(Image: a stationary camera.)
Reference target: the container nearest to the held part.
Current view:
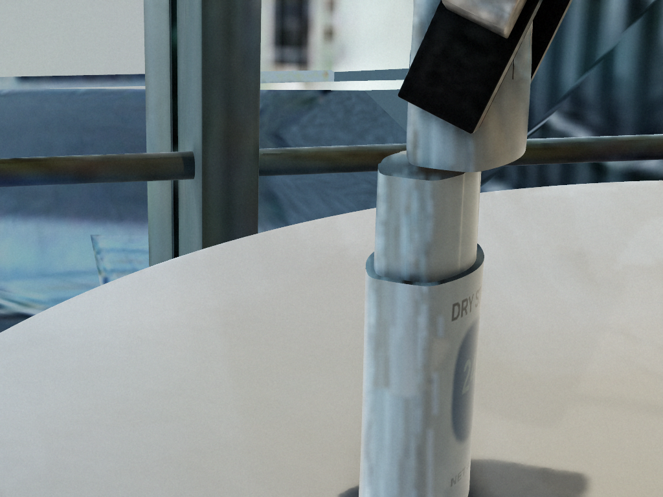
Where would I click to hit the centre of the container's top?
(430, 161)
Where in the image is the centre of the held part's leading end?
(466, 150)
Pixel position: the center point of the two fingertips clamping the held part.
(461, 104)
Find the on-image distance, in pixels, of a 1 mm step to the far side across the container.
0.8
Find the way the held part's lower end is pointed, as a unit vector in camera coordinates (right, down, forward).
[-0.02, 0.95, 0.32]
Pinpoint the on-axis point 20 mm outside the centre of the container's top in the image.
(434, 87)
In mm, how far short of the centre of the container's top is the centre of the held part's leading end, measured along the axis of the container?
2.3 mm
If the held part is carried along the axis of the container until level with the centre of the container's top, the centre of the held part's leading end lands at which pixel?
(466, 158)
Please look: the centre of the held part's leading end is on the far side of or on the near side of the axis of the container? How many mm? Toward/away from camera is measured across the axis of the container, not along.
5.5 mm to the far side
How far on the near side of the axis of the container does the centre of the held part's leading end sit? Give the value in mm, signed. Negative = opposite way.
-5.5
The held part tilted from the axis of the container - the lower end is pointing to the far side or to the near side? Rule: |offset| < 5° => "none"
none
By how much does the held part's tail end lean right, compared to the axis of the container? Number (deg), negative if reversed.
0
